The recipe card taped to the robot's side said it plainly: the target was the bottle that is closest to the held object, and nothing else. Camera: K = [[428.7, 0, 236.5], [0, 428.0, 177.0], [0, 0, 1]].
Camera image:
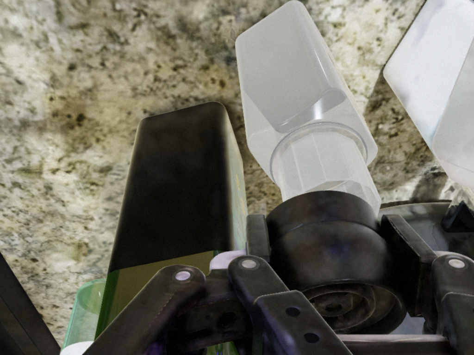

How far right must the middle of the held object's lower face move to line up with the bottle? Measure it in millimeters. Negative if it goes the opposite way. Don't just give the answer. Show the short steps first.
Leading end at [318, 231], bottle at [333, 212]
Gap along the axis ≈ 12.9 mm
Pushed straight on, it lands at [312, 208]
Its miss has a component of 19.3 px left
Scale that way ≈ 2.34 px/mm
Offset = 19.3 / 2.34 = 8.2 mm
Final answer: 8.2
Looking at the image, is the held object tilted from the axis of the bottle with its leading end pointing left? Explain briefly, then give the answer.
Leading end at [318, 231]
30 mm back along its center line: [331, 296]
If it were straight, that would be at [334, 294]
The difference has a component of 3.7 px left
At about 2.84 px/mm, that's 3.7 / 2.84 = 1.3 mm
Its rear end leans asin(1.3 / 30) = 2° that way, so its leading end points right
Final answer: No
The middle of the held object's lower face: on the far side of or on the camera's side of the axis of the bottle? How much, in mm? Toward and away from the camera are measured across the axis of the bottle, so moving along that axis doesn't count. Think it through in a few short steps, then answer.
Leading end at [318, 231], bottle at [333, 212]
Gap along the axis ≈ 12.9 mm
Pushed straight on, it lands at [312, 208]
Its miss has a component of 9.6 px towards the camera
Scale that way ≈ 1.55 px/mm
Offset = 9.6 / 1.55 = 6.2 mm
Final answer: Camera's side, 6.2 mm
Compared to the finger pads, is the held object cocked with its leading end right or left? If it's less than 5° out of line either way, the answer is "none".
none
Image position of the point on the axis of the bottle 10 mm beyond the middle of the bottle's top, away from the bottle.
[338, 229]
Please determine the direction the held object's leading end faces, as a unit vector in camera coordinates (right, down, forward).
[-0.02, -0.68, 0.73]
